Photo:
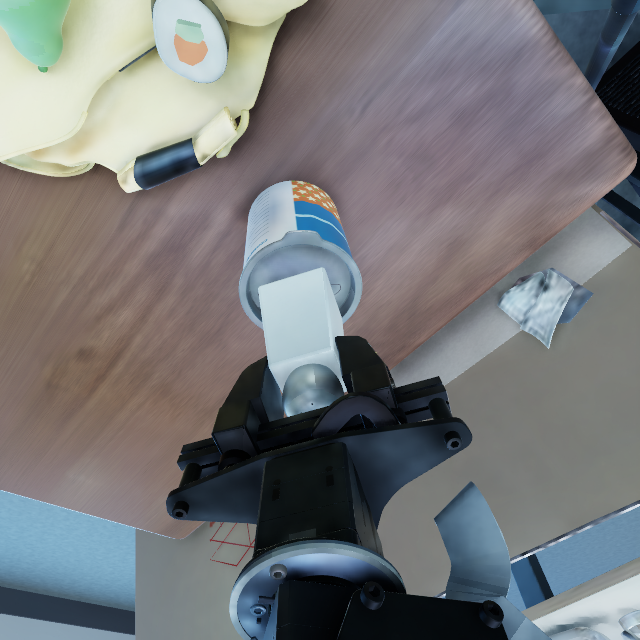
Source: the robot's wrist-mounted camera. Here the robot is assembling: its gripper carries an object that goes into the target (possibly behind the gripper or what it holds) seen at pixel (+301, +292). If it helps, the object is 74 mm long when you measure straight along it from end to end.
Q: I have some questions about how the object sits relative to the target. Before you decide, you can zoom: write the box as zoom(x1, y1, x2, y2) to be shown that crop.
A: zoom(170, 190, 450, 470)
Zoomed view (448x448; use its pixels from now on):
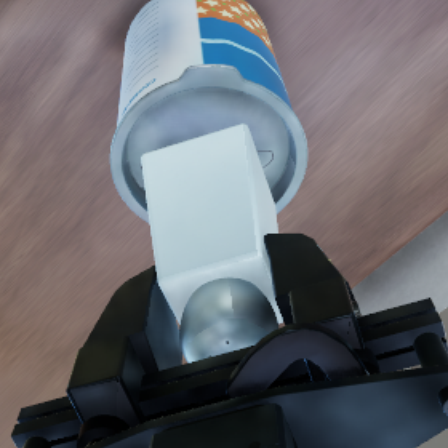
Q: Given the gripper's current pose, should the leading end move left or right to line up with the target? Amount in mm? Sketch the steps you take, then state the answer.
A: Leading end at (210, 181), target at (210, 164)
Gap along the axis ≈ 10.3 mm
Pushed straight in, it lands at (208, 163)
Its miss has a component of 1.0 px left
Scale that way ≈ 2.98 px/mm
Offset = 1.0 / 2.98 = 0.3 mm
Answer: Right, 0.3 mm
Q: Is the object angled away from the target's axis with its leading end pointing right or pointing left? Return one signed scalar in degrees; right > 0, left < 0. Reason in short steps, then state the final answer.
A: Leading end at (210, 181)
50 mm back along its center line: (223, 291)
If it were straight, that would be at (220, 291)
The difference has a component of 3.9 px right
At about 3.69 px/mm, that's 3.9 / 3.69 = 1.1 mm
Its tail end leans asin(1.1 / 50) = 1° that way, so its leading end points left
Answer: -1
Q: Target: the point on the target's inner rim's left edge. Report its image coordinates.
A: (122, 172)
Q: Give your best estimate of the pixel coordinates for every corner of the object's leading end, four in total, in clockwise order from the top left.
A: (139, 153), (246, 120), (275, 207), (178, 235)
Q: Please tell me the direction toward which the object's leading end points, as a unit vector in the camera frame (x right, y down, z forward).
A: [-0.10, -0.62, 0.78]
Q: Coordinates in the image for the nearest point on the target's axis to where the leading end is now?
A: (211, 182)
